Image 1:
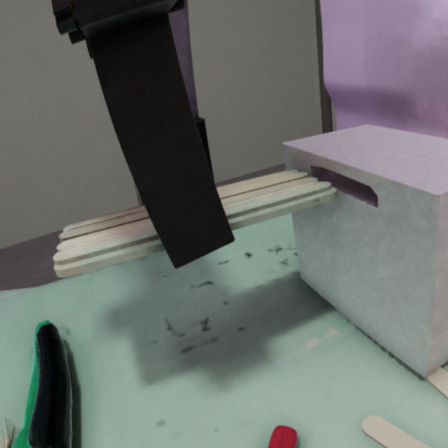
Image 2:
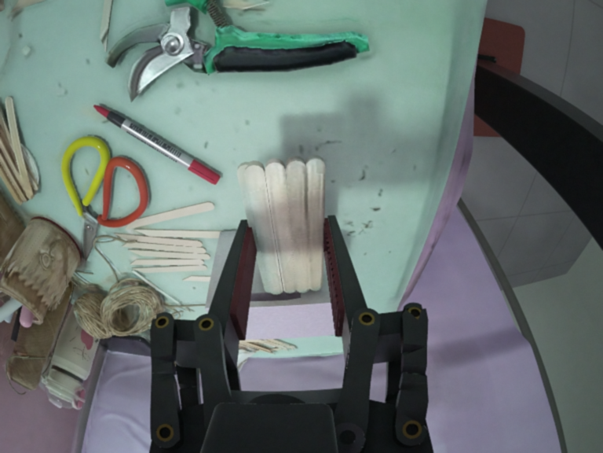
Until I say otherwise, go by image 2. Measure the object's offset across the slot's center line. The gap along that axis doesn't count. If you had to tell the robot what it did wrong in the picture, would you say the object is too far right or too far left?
I'd say it's too far right.
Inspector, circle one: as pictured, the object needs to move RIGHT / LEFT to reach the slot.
Left
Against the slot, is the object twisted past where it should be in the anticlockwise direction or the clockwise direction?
anticlockwise
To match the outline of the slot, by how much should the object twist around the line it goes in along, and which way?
Clockwise, 2°.
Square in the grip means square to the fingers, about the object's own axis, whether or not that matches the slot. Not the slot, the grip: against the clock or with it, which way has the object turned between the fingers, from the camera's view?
against
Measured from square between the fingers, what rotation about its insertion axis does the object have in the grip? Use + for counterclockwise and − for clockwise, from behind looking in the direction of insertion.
3°
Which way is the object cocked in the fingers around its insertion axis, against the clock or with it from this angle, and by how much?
Against the clock, 3°
